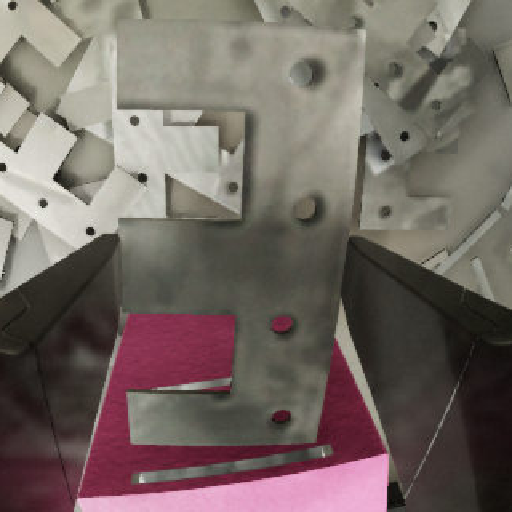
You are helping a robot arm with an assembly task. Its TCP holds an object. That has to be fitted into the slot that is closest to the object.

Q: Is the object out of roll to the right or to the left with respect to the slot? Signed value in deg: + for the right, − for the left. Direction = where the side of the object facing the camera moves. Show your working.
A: Across its leading end, its midline runs from (130, 442) to (314, 441)
Matched to the slot, that would run from (130, 441) to (315, 441)
So it's rolled about 1° to the right
So: 1
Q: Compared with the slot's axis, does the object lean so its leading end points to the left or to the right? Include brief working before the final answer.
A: Leading end at (223, 444)
50 mm back along its center line: (234, 272)
If it were straight, that would be at (185, 273)
The difference has a component of 47.4 px to the right
At about 4.64 px/mm, that's 47.4 / 4.64 = 10.2 mm
Its rear end leans asin(10.2 / 50) = 12° that way, so its leading end points to the left
So: Left
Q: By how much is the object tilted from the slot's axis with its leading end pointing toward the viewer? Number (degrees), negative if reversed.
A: -3
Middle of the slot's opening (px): (230, 467)
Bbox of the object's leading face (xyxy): [130, 439, 315, 443]
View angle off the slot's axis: 45°
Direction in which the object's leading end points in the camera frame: [-0.02, 0.96, 0.29]
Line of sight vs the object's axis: 46°
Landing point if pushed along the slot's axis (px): (230, 471)
